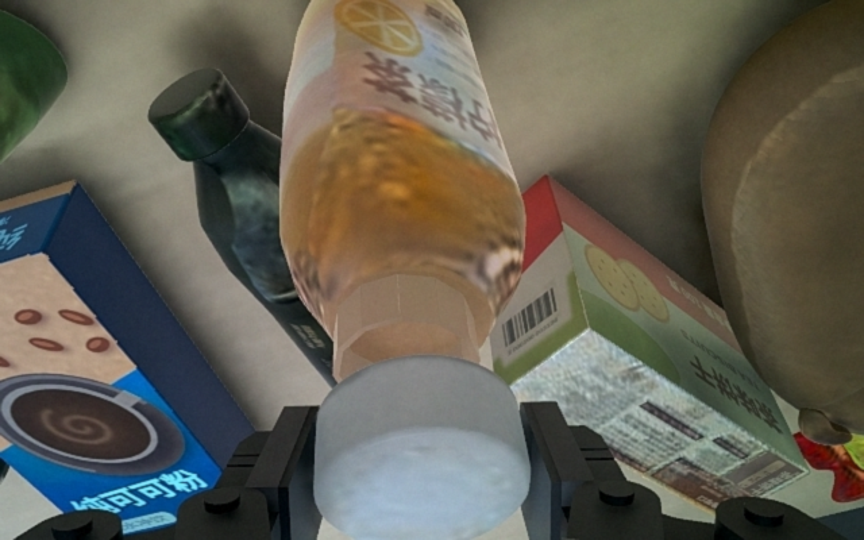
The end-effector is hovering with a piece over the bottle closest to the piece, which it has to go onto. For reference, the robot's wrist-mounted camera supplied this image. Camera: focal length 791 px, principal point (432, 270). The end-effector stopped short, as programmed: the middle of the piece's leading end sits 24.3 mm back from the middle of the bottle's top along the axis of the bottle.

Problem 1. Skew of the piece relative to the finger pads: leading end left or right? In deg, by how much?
4 degrees left
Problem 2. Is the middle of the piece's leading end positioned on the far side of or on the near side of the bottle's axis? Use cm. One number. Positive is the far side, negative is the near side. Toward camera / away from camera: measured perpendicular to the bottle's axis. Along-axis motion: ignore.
-1.3
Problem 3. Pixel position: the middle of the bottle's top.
(406, 368)
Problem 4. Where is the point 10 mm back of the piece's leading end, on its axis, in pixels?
(421, 464)
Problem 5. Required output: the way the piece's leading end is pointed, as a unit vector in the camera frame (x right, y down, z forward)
[-0.08, -0.67, 0.74]
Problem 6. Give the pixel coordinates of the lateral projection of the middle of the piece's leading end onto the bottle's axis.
(411, 459)
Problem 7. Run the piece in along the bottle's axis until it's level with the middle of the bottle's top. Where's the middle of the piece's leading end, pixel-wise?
(412, 329)
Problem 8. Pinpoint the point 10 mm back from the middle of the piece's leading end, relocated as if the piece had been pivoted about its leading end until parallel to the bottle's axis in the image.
(420, 464)
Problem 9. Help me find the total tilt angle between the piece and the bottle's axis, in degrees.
1
